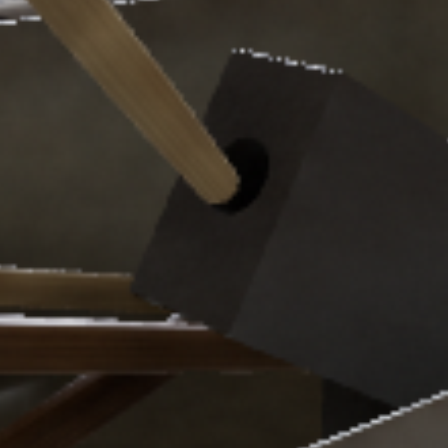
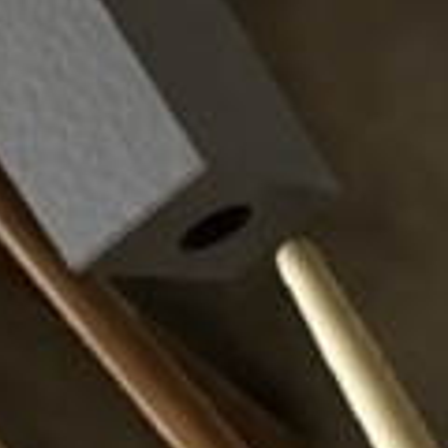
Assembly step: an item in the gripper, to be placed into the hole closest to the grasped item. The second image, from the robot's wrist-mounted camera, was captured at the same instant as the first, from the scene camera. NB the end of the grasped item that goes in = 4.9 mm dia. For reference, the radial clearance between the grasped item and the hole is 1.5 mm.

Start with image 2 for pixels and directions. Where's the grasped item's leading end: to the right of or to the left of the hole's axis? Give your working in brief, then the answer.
Leading end at [292, 249], hole at [215, 228]
Gap along the axis ≈ 4.9 mm
Pushed straight in, it lands at [262, 202]
Its miss has a component of 53.4 px to the right
Scale that way ≈ 10.56 px/mm
Offset = 53.4 / 10.56 = 5.1 mm
Answer: right

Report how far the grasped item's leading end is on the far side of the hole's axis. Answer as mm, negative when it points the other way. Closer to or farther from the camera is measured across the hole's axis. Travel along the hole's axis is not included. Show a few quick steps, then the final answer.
Image 2: leading end at [292, 249], hole at [215, 228]
Image 1: leading end at [223, 190], hole at [237, 175]
Let g be the gap along the axis, d the offset away from image 2's camera, and s the offset to the right in image 2
s ≈ 5.1 mm
In image 2 it looks 4.8 mm out along the axis: 0.96 g + 0.3 d - 0.01 s = 4.8
In image 1 it looks 1.8 mm across the axis (down is positive): 0.96 d + 0.28 s = 1.8
Solving: g = 4.9 mm, d = 0.4 mm
Answer: +0.4

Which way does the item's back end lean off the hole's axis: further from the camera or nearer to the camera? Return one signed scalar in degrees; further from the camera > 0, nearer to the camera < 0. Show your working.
If it were straight, the item would be seen about 75° from end-on
It's seen about 57° from end-on
Its back end leans 75 - 57 = 18° nearer to the camera, so its leading end points further from the camera
Answer: -18
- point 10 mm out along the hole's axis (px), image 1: [165, 138]
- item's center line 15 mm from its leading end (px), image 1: [140, 89]
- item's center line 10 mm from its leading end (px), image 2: [341, 334]
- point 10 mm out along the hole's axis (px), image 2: [276, 323]
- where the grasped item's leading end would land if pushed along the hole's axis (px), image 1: [258, 208]
